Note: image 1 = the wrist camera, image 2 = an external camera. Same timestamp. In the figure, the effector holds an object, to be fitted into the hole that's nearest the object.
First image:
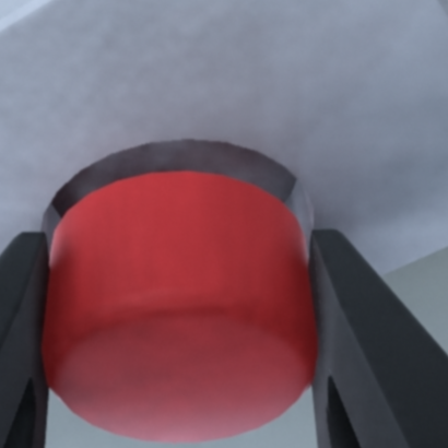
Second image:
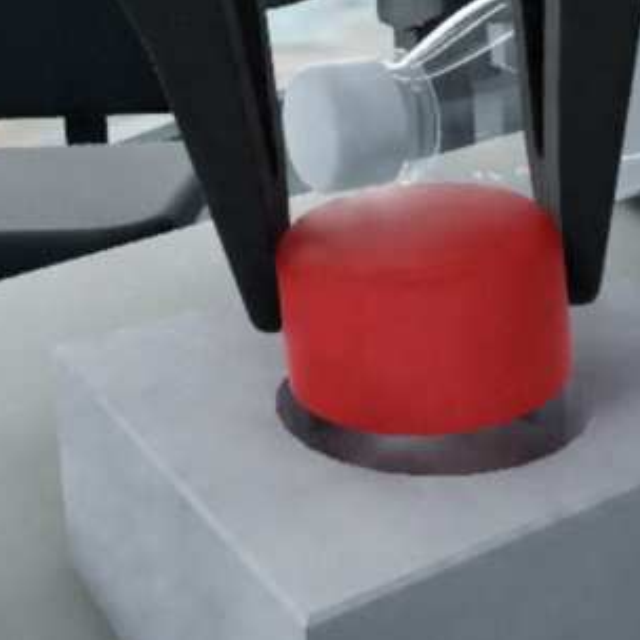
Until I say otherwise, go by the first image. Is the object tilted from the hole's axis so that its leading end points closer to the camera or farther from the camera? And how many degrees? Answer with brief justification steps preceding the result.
If it were straight, the object would be seen about 54° from end-on
It's seen about 55° from end-on
Its tail end leans 55 - 54 = 1° farther from the camera, so its leading end points closer to the camera
So: Closer, 1 degree
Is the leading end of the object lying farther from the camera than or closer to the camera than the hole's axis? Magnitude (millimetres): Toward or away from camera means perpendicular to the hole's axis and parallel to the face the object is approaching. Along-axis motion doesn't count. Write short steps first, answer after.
The first image: leading end at (178, 254), hole at (178, 234)
The second image: leading end at (428, 362), hole at (431, 393)
Let g be the gap along the axis, d the offset away from the first image's camera, and s the offset to the right in the first image
s ≈ -0.2 mm
In the first image it looks 2.2 mm out along the axis: 0.79 g + 0.61 d = 2.2
In the second image it looks 3.2 mm out along the axis: 0.9 g - 0.43 d + 0.04 s = 3.2
Solving: g = 3.3 mm, d = -0.6 mm
So: Closer, 0.6 mm
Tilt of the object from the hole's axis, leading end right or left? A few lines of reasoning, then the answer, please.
Leading end at (178, 254)
10 mm back along its center line: (179, 331)
If it were straight, that would be at (185, 329)
The difference has a component of 5.5 px left
At about 9.01 px/mm, that's 5.5 / 9.01 = 0.6 mm
Its tail end leans asin(0.6 / 10) = 3° that way, so its leading end points right
So: Right
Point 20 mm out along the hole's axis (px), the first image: (192, 390)
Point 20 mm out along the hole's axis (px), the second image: (424, 213)
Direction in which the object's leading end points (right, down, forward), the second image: [0.12, 0.98, 0.17]
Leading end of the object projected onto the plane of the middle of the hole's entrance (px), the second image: (429, 391)
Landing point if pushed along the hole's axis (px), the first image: (176, 231)
